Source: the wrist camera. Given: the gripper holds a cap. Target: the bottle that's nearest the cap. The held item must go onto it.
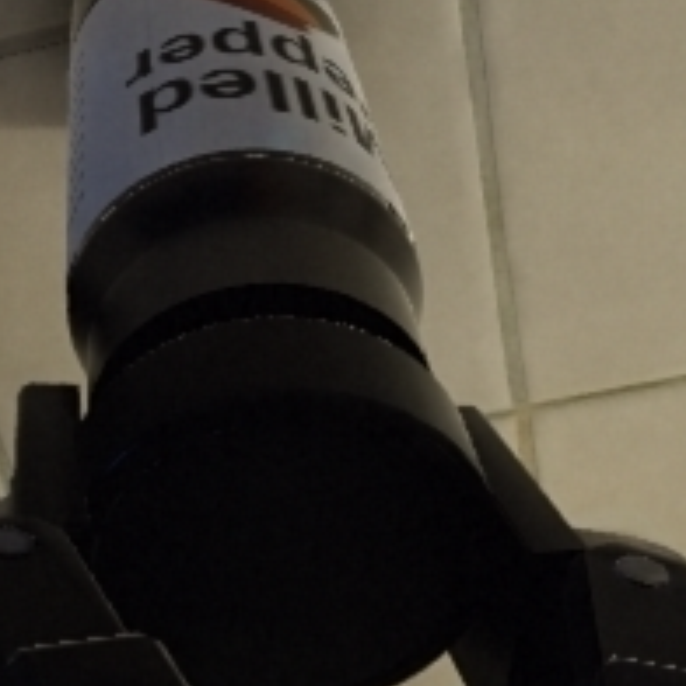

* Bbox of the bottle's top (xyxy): [87, 282, 437, 543]
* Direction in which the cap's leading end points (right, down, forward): [0.03, -0.49, 0.87]
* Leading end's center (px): [265, 481]
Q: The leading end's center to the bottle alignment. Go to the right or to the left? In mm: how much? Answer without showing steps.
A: Right, 0.6 mm
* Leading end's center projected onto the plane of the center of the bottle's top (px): [258, 438]
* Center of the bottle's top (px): [261, 421]
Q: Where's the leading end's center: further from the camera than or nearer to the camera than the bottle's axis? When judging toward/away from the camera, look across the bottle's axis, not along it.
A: Further
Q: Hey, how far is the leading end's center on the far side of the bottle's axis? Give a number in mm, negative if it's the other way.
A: 2.5
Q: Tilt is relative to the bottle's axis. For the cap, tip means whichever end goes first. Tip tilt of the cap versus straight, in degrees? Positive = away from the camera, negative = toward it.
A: +4°
